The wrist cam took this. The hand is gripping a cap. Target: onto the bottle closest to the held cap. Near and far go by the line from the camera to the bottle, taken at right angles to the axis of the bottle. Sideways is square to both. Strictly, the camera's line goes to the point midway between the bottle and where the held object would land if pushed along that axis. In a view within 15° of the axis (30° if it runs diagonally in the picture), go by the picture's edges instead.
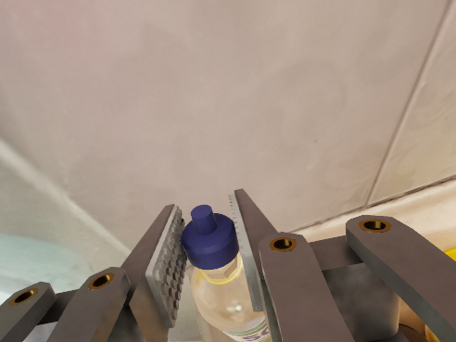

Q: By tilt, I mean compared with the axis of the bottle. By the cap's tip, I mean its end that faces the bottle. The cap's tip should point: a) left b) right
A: b
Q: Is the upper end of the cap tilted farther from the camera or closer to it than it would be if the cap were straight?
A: farther
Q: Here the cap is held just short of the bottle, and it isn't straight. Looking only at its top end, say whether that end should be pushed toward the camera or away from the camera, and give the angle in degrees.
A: Toward the camera, 12.5°
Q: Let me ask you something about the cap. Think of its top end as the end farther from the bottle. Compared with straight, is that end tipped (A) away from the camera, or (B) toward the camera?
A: A
